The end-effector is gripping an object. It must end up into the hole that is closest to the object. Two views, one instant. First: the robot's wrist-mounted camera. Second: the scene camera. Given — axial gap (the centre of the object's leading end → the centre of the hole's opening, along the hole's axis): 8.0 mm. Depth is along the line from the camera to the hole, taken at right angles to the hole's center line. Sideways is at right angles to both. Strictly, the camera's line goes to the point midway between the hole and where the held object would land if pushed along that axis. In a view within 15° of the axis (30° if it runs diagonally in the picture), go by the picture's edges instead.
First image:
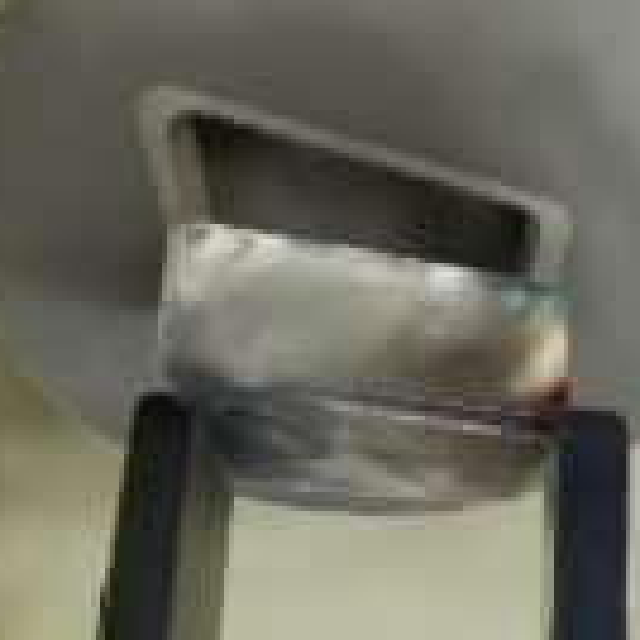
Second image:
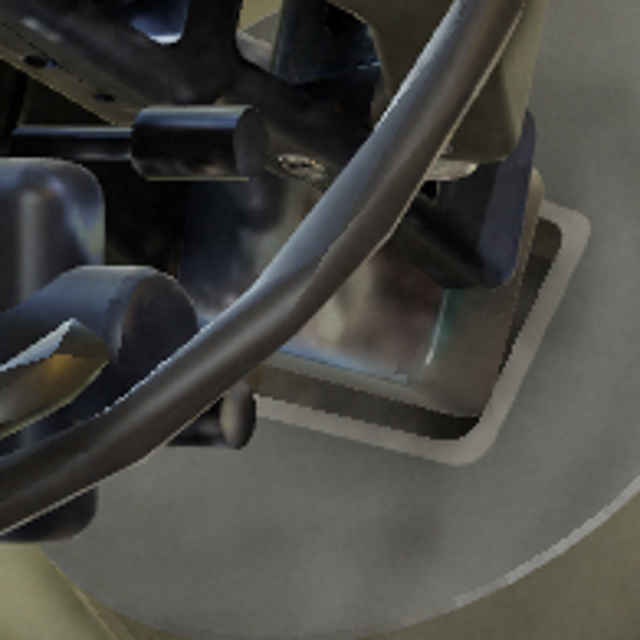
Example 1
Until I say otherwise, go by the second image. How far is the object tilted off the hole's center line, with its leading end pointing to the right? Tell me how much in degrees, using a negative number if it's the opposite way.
12
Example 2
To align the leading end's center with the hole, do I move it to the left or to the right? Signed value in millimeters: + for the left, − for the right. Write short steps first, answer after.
Leading end at [373, 241], hole at [377, 283]
Gap along the axis ≈ 8.0 mm
Pushed straight in, it lands at [400, 282]
Its miss has a component of 19.4 px to the right
Scale that way ≈ 8.77 px/mm
Offset = 19.4 / 8.77 = 2.2 mm
Final answer: 2.2
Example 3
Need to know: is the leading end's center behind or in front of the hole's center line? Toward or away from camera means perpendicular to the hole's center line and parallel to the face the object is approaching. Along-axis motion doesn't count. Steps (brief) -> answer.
The second image: leading end at [373, 241], hole at [377, 283]
The first image: leading end at [368, 313], hole at [348, 265]
Let g be the gap along the axis, d the offset away from the second image's camera, and s the offset to the right in the second image
s ≈ 2.2 mm
In the second image it looks 4.2 mm out along the axis: 0.7 g + 0.72 d = 4.2
In the first image it looks 5.0 mm out along the axis: 0.67 g - 0.46 d - 0.58 s = 5.0
Solving: g = 8.0 mm, d = -2.0 mm
Final answer: In front
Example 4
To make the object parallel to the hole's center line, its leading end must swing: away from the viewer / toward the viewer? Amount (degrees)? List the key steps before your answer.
Leading end at [373, 241]
10 mm back along its center line: [334, 215]
If it were straight, that would be at [339, 188]
The difference has a component of 16.2 px toward the viewer
At about 6.33 px/mm, that's 16.2 / 6.33 = 2.6 mm
Its tail end leans asin(2.6 / 10) = 15° that way, so its leading end points away from the viewer
Final answer: 15 degrees toward
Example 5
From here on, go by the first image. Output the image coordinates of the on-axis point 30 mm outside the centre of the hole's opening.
[323, 471]
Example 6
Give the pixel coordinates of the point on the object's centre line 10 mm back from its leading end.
[365, 397]
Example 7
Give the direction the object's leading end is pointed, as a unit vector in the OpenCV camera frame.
[-0.01, -0.92, 0.40]
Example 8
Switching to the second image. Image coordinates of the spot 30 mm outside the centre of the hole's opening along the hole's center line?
[273, 124]
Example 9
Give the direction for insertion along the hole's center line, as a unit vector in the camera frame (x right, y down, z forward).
[0.37, 0.56, 0.75]
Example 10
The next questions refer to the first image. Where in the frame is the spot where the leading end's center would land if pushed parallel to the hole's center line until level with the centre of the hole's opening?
[373, 264]
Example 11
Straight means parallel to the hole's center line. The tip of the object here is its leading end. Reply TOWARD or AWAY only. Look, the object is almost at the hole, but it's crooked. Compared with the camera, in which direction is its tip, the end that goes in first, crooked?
TOWARD
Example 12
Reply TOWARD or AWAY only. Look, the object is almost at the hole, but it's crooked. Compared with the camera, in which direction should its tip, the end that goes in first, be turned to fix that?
AWAY
